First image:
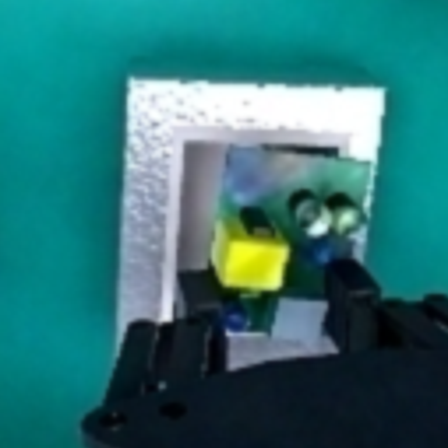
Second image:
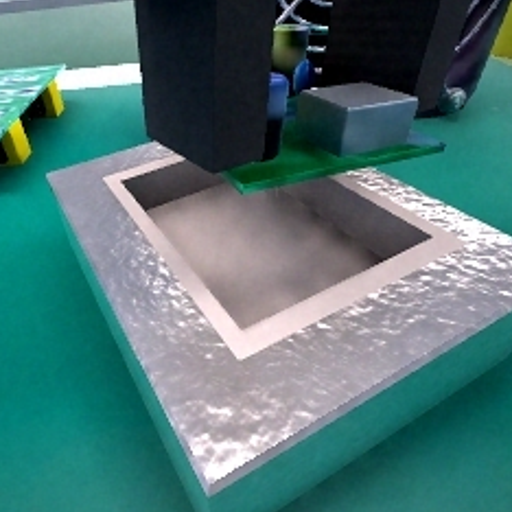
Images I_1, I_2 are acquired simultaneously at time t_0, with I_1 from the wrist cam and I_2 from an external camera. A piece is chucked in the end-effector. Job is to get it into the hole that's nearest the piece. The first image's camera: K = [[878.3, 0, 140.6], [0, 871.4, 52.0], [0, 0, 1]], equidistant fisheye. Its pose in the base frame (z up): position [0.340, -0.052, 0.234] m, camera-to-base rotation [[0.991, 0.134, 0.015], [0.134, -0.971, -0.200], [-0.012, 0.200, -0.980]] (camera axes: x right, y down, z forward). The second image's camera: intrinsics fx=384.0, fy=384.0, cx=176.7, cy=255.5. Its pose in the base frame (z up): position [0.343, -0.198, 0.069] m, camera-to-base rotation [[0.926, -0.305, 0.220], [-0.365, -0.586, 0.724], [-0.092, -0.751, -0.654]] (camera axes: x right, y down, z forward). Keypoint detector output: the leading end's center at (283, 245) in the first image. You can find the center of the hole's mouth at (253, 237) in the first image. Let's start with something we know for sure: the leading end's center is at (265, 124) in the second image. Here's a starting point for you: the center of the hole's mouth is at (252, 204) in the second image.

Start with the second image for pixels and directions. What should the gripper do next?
Swing the piece's tail end 2.6° left and 4.9° to the near side, pivoting on its leading end. Roll it 6.0° counterclockwise, as seen from its tail end. Shift the piece 1.8 mm left and 6.4 mm to the near side. Then guide it straight in.
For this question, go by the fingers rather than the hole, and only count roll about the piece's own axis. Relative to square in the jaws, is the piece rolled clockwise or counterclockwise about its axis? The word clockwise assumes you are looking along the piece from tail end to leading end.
Clockwise
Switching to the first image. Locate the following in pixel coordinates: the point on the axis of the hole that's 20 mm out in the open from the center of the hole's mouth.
(262, 270)
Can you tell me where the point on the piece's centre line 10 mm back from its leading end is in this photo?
(292, 261)
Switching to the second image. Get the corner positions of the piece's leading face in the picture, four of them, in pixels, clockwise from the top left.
(141, 104), (278, 86), (444, 152), (241, 195)
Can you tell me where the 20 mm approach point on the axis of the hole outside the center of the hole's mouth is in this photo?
(256, 107)
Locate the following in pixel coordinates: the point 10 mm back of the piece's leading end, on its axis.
(271, 67)
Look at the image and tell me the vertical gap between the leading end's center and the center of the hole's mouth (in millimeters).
14.3
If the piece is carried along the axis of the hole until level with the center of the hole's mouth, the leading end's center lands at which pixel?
(261, 188)
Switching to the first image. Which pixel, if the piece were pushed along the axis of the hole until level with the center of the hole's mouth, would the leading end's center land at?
(275, 223)
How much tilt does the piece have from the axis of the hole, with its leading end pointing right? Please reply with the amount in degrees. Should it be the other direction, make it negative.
-5.5
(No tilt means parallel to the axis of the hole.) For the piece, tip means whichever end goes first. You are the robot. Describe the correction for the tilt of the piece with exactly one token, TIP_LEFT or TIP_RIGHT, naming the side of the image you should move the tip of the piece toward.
TIP_RIGHT
